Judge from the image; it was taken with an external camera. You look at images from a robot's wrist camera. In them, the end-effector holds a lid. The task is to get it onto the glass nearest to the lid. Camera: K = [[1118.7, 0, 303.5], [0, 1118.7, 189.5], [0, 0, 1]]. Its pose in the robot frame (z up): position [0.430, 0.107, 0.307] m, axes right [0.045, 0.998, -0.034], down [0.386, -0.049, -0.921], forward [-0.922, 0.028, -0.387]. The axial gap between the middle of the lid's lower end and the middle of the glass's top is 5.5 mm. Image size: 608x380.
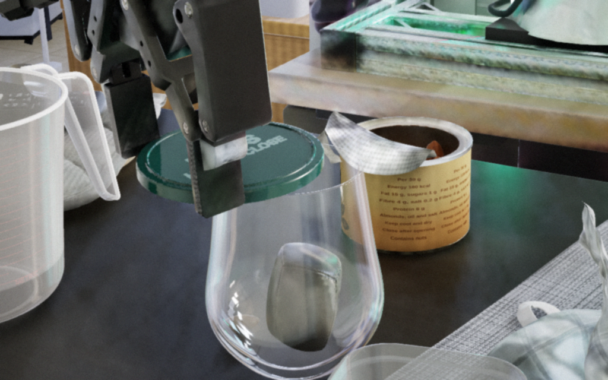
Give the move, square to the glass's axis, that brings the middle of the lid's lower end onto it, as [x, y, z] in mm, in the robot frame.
[-8.6, 28.0, 0.0]
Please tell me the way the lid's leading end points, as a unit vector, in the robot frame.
[-0.04, 0.00, -1.00]
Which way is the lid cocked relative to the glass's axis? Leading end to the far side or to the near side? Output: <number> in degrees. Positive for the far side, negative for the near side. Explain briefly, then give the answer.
Leading end at (230, 165)
10 mm back along its center line: (229, 145)
If it were straight, that would be at (229, 145)
The difference has a component of 0.3 px to the near side
At about 0.74 px/mm, that's 0.3 / 0.74 = 0.4 mm
Its top leans asin(0.4 / 10) = 2° that way, so its leading end points to the far side
So: 2
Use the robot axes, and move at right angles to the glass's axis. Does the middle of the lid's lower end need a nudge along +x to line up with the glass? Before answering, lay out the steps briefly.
Move right ≈ 28.0 mm, along [-0.01, 1.00, 0.00]
Move to the far side ≈ 8.3 mm, along [-1.00, -0.01, 0.00]
x: 28.0 × -0.01 + 8.3 × -1.0 = -8.6 mm
So: no
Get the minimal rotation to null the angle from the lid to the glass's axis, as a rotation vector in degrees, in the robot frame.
[0, -2, 0]
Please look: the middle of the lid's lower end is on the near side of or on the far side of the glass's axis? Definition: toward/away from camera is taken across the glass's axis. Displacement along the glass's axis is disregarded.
near side
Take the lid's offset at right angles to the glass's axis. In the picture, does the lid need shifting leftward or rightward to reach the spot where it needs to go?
It needs shifting rightward.
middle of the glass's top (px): (289, 166)
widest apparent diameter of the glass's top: 147 px
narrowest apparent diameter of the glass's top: 55 px
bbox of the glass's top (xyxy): [215, 140, 362, 195]
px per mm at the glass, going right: 2.1
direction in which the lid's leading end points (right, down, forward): [0.04, 0.91, 0.42]
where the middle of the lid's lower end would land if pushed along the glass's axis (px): (231, 176)
